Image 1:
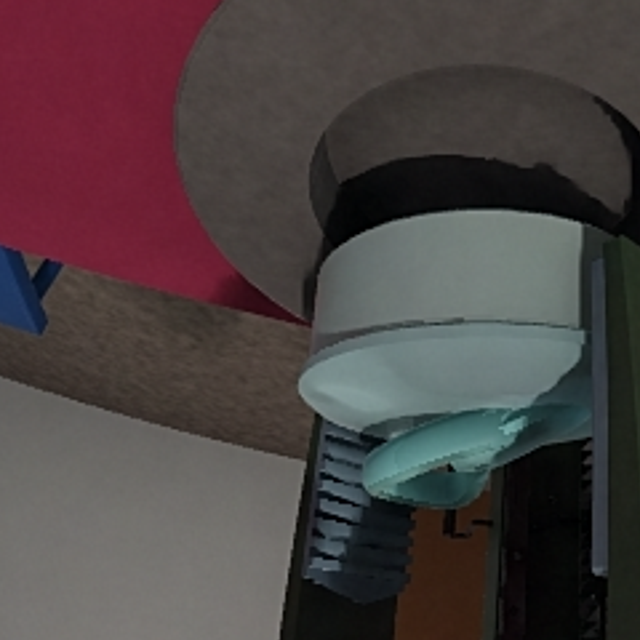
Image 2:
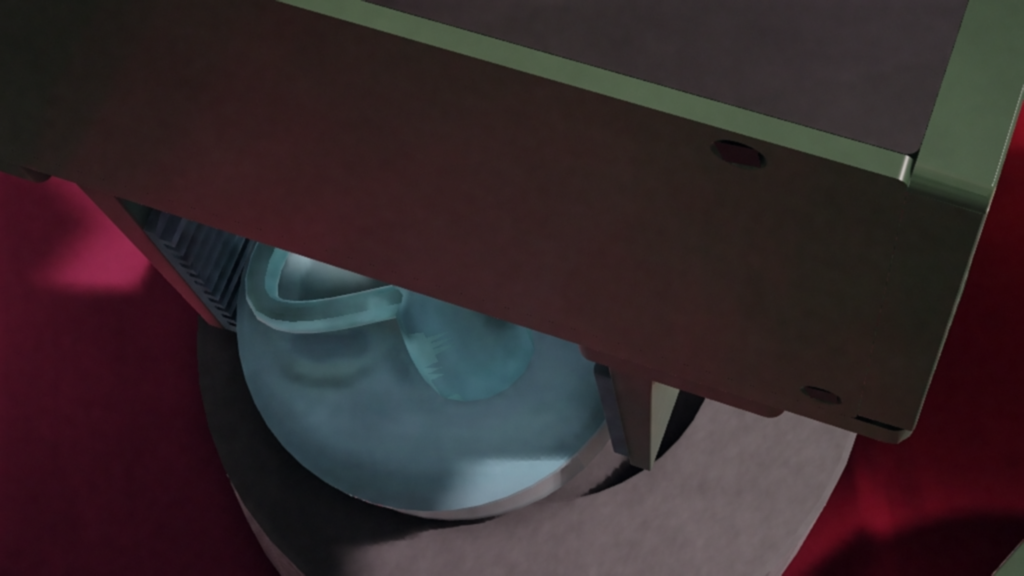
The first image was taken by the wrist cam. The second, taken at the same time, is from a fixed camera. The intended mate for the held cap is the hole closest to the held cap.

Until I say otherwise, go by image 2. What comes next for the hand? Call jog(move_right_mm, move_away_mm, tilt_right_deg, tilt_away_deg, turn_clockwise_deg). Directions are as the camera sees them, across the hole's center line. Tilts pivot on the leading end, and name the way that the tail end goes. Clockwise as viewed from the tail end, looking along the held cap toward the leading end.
jog(12.8, 5.9, 9, 8, 0)
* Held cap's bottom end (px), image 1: x=484, y=292
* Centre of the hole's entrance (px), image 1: x=485, y=212
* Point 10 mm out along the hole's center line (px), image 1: x=481, y=254
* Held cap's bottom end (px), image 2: x=460, y=337
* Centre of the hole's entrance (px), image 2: x=533, y=322
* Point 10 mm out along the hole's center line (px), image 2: x=534, y=301
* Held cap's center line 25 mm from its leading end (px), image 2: x=433, y=300
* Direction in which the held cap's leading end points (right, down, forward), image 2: [0.15, 0.26, 0.95]
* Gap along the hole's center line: 7.9 mm
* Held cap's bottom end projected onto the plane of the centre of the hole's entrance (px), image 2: x=461, y=353
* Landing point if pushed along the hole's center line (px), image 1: x=486, y=260
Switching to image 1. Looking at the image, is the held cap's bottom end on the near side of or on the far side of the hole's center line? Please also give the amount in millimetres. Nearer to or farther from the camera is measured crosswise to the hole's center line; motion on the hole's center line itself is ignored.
Far side, 14.1 mm
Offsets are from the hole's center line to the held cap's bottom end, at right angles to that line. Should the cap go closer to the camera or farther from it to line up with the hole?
Closer
